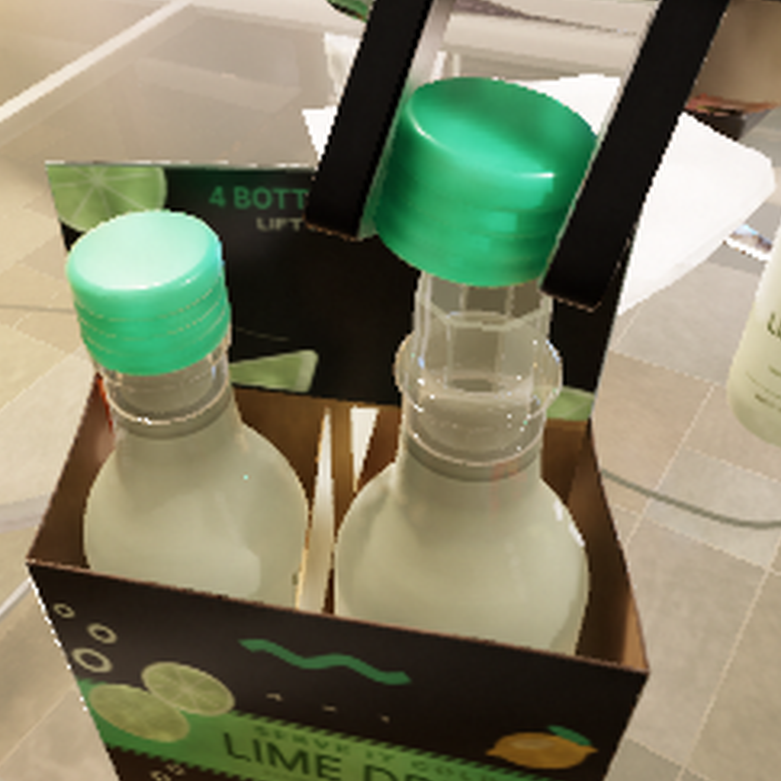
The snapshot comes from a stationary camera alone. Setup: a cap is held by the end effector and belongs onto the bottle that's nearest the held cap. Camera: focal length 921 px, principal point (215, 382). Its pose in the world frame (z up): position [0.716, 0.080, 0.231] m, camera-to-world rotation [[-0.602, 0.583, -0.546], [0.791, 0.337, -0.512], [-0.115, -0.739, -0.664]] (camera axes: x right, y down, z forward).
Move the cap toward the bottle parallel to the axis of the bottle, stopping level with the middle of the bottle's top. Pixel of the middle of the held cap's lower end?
(458, 302)

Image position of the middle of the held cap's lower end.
(463, 231)

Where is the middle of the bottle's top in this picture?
(484, 288)

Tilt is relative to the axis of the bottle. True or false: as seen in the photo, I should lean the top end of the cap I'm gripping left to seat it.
True

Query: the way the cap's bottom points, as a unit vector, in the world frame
[0.09, -0.19, -0.98]

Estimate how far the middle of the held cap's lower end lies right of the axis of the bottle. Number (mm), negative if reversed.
-4

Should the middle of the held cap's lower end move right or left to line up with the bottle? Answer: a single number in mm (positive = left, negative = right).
-4

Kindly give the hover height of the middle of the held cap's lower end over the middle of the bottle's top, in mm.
12 mm

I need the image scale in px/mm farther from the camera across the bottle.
4.0

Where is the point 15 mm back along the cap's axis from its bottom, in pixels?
(496, 133)

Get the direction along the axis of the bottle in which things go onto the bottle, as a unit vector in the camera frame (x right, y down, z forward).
[0.11, 0.74, 0.66]

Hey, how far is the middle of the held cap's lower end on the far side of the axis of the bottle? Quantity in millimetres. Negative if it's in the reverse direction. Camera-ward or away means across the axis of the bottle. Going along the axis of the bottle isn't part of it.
-4

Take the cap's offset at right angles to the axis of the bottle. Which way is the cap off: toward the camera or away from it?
Toward the camera, 4 mm.

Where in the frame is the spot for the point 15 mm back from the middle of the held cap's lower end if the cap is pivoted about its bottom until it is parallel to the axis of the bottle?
(471, 131)

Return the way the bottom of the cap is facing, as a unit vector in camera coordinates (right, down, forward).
[-0.09, 0.71, 0.70]
